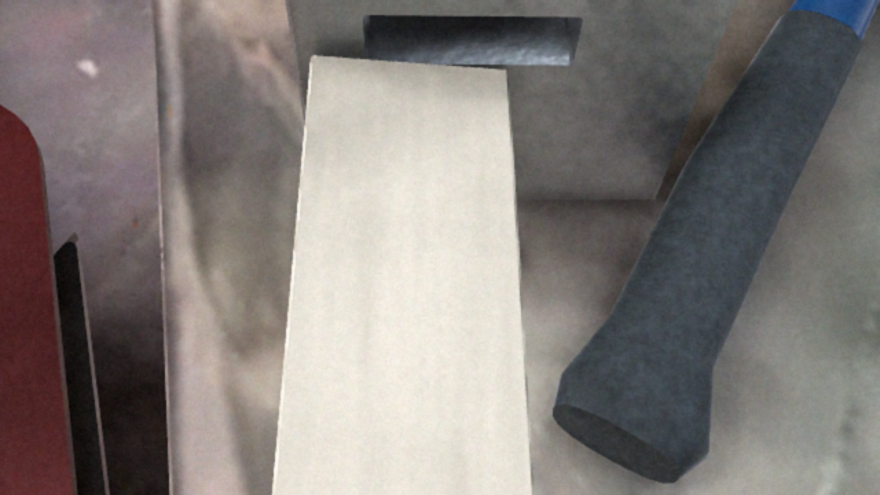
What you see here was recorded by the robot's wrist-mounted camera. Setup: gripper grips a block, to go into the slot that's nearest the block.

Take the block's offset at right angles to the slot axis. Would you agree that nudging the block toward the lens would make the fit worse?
No
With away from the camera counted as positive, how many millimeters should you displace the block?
-8.9 mm
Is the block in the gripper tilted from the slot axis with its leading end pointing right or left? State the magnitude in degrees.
0°
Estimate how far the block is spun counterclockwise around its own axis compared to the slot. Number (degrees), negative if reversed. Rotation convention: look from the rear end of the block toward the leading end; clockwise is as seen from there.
-5
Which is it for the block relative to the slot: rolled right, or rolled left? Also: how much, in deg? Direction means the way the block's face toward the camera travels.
Right, 5°
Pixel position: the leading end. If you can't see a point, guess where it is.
(408, 78)
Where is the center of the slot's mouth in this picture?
(471, 41)
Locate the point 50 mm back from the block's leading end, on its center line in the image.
(406, 265)
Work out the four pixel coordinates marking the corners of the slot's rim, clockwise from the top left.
(362, 15), (583, 17), (572, 65), (365, 63)
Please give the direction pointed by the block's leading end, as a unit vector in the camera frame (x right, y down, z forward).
[-0.01, -0.86, 0.52]
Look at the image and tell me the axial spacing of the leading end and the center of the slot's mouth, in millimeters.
2.9 mm
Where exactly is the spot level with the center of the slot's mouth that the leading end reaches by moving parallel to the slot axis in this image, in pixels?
(408, 69)
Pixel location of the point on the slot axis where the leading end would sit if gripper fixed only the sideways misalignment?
(471, 50)
